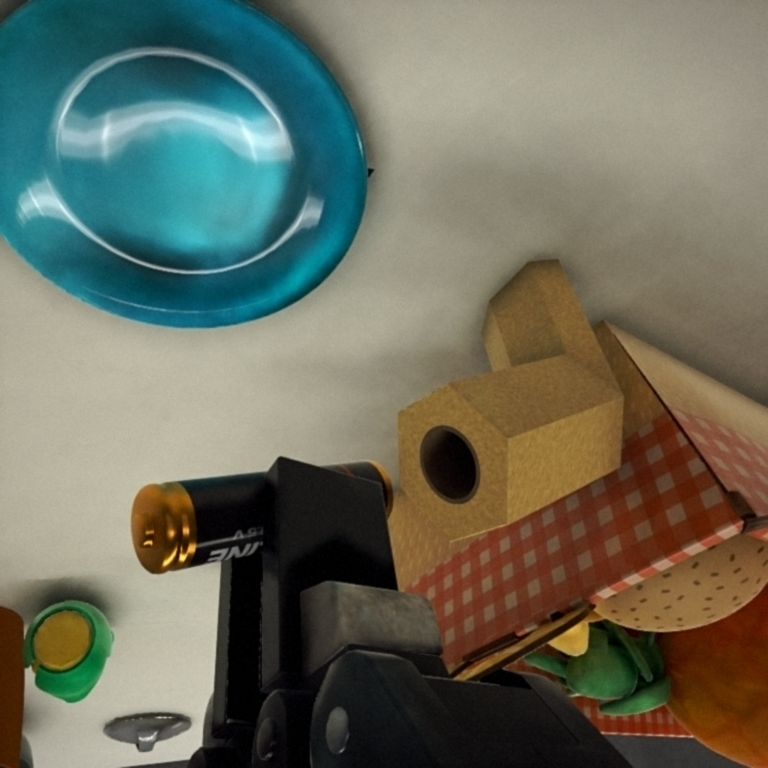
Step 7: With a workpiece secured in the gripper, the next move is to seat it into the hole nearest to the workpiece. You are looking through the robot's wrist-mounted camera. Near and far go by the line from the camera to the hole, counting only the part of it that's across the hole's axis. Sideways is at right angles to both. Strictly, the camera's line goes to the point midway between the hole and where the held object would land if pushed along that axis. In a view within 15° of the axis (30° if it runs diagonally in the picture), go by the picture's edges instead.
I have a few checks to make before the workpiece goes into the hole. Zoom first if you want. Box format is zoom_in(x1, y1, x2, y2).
zoom_in(50, 290, 520, 760)
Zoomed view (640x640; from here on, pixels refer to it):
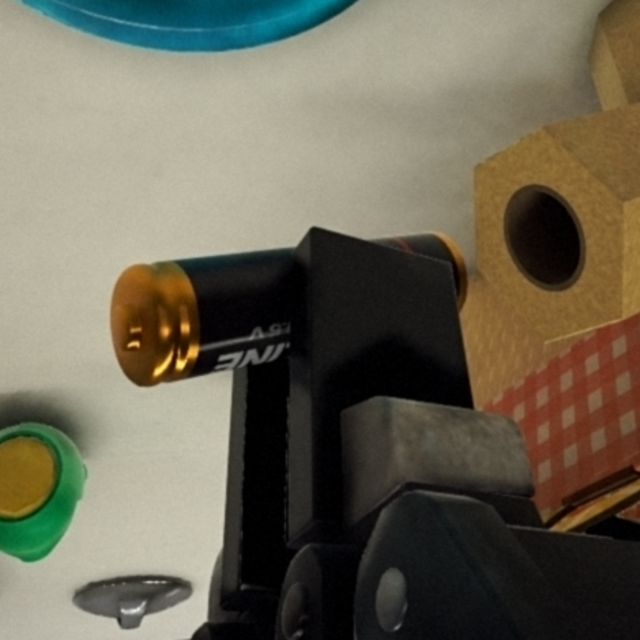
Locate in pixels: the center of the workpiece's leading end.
[439, 276]
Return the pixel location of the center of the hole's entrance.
[542, 238]
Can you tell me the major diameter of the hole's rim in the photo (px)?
97
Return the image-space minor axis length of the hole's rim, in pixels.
67
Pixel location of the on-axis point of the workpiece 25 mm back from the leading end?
[303, 299]
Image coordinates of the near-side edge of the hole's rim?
[576, 225]
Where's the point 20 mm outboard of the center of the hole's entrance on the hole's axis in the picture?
[462, 268]
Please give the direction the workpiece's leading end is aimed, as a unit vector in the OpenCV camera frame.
[0.72, 0.00, 0.70]
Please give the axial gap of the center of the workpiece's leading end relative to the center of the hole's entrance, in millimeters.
28
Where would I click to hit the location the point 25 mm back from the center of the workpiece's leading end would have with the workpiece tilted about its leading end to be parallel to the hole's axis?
[302, 327]
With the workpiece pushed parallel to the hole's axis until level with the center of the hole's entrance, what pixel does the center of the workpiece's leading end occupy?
[557, 232]
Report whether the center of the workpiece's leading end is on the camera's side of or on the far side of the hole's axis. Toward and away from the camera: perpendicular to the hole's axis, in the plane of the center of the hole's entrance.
Camera's side
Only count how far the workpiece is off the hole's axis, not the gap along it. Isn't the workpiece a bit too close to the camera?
Yes
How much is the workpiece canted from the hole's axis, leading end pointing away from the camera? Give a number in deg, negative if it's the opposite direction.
5
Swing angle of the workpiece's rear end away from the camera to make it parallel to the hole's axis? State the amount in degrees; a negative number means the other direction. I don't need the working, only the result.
5
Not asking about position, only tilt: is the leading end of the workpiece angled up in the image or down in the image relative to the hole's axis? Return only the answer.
Down
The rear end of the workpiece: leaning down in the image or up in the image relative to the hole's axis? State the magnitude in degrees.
8° up
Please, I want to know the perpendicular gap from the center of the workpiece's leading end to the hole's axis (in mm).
4
